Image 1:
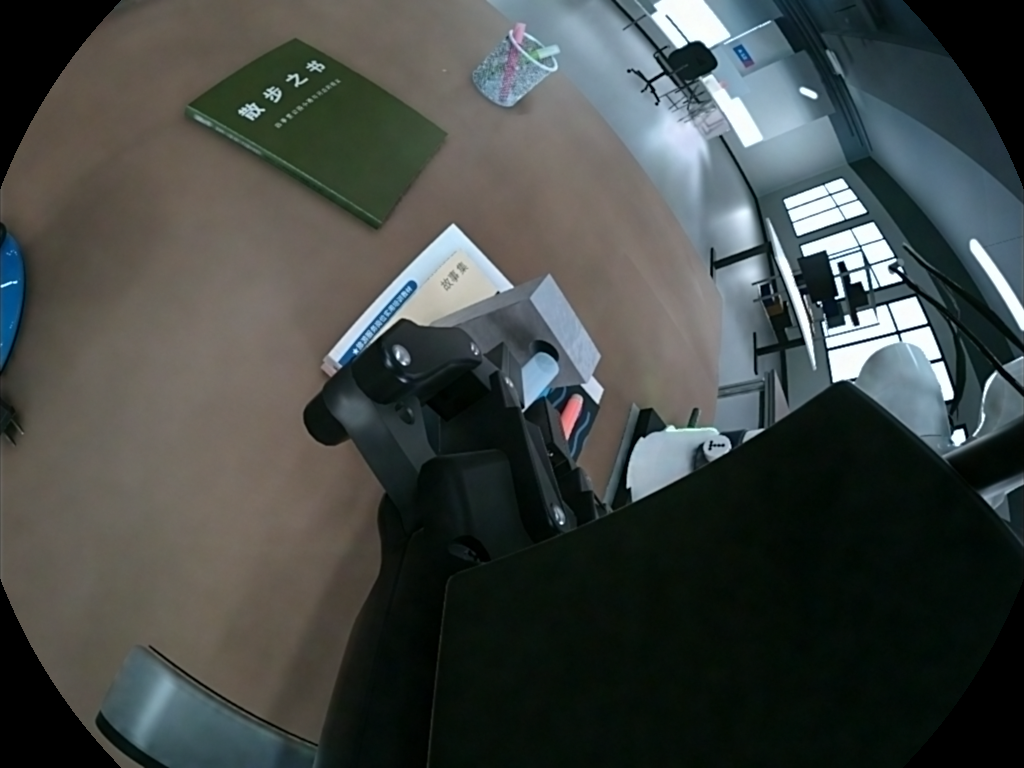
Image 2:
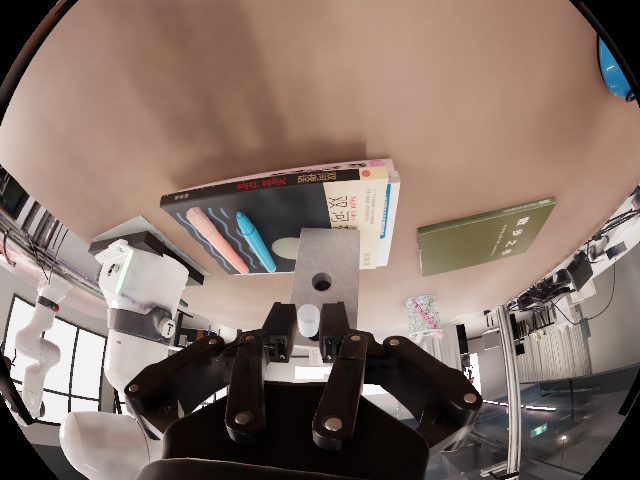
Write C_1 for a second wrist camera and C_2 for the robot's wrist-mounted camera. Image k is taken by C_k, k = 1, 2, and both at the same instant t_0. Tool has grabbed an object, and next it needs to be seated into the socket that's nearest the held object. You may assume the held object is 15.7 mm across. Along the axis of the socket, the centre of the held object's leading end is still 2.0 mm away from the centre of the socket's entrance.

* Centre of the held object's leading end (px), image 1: [546, 364]
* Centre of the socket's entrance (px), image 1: [544, 352]
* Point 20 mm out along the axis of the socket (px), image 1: [527, 378]
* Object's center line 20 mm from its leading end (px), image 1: [524, 387]
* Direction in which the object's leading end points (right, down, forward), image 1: [0.61, -0.62, 0.50]
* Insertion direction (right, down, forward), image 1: [0.46, -0.70, 0.55]
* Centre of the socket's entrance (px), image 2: [316, 330]
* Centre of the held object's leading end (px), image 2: [308, 328]
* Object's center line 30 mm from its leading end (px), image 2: [308, 315]
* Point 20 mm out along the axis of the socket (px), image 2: [313, 326]
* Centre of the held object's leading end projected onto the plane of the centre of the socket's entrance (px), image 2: [308, 328]
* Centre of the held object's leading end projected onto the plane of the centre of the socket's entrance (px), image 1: [548, 361]
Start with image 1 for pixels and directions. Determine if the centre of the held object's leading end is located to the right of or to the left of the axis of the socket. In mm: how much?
Right, 4.4 mm
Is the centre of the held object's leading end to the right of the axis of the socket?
Yes
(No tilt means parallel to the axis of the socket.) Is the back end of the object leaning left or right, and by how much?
Left, 9°
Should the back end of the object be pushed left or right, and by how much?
Right, 9°
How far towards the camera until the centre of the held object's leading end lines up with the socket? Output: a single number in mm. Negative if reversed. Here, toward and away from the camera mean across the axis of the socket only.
4.6
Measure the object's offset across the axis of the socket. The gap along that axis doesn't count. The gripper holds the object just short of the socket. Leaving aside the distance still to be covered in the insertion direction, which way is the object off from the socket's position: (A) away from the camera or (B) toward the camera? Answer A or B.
A
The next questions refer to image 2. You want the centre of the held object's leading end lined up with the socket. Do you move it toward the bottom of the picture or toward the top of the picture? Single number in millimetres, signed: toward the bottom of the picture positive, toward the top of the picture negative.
2.0
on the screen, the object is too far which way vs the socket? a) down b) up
b
